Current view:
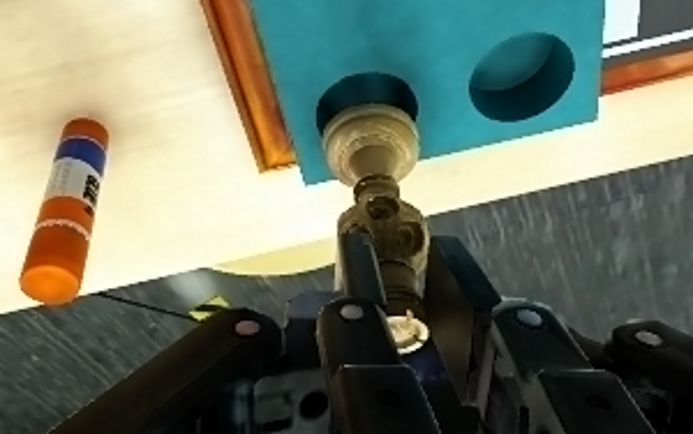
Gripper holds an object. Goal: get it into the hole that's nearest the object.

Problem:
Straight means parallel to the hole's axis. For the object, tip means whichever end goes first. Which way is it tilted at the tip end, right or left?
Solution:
right
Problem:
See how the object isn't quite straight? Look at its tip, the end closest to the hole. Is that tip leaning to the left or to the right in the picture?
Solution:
Right
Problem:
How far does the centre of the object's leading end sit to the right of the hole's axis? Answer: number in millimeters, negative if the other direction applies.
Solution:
-0.9
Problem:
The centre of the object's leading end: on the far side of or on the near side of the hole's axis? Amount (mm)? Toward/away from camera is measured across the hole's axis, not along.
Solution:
Far side, 4.3 mm
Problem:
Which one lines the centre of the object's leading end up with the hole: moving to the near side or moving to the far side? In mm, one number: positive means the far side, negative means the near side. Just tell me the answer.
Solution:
-4.3
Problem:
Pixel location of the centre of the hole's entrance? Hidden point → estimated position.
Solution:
x=366, y=115
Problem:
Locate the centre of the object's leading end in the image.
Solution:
x=369, y=139
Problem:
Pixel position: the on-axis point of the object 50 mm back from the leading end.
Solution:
x=385, y=258
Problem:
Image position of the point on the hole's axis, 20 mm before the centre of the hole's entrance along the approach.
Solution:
x=376, y=155
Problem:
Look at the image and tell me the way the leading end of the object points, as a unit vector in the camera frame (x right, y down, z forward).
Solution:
[0.00, -0.66, 0.75]
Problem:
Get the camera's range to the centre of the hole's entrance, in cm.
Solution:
22.5 cm
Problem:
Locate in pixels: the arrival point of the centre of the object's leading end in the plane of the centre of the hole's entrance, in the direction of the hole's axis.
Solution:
x=365, y=126
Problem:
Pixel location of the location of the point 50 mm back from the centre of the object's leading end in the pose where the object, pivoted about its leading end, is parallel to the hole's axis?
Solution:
x=399, y=256
